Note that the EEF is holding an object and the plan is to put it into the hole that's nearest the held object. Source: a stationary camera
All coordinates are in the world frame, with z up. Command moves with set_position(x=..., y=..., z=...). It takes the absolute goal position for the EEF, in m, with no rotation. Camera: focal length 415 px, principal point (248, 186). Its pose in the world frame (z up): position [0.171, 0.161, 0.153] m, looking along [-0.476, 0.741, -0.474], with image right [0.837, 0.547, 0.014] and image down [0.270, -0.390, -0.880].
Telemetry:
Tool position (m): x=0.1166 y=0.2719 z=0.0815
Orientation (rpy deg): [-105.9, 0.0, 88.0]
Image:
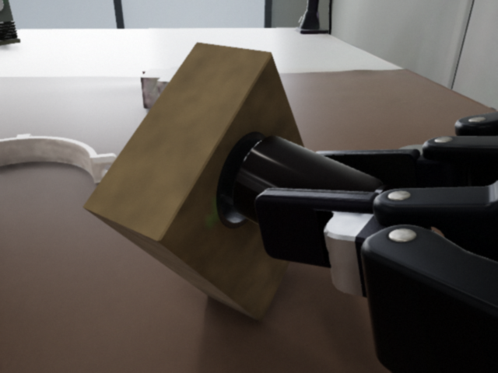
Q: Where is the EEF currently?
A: x=0.1166 y=0.2719 z=0.0815
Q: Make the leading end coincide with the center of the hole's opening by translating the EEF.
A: set_position(x=0.1133, y=0.2696, z=0.0792)
